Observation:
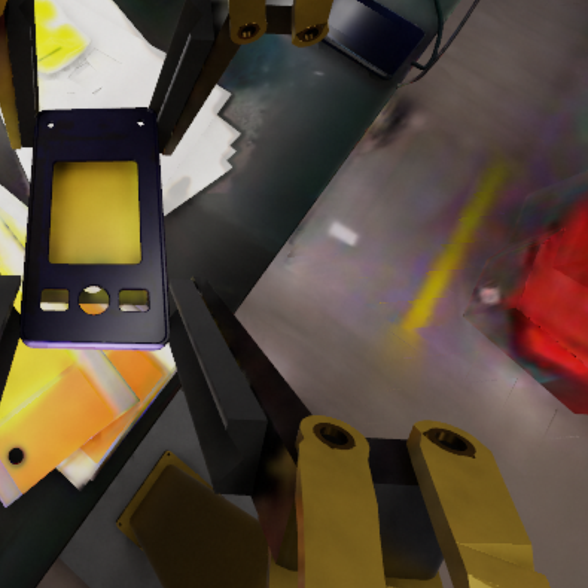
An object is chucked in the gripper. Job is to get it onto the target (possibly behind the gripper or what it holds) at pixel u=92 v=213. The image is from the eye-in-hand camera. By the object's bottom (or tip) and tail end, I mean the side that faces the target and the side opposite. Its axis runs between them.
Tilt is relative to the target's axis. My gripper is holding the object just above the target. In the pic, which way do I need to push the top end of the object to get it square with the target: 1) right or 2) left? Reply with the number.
1
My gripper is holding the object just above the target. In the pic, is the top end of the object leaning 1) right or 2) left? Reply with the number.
2
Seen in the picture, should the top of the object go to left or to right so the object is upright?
right
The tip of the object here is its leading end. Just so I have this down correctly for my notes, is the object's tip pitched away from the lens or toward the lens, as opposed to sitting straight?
Toward
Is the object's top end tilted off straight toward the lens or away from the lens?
Away from the lens, 4 degrees.
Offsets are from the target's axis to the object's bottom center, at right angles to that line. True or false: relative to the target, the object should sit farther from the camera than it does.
True
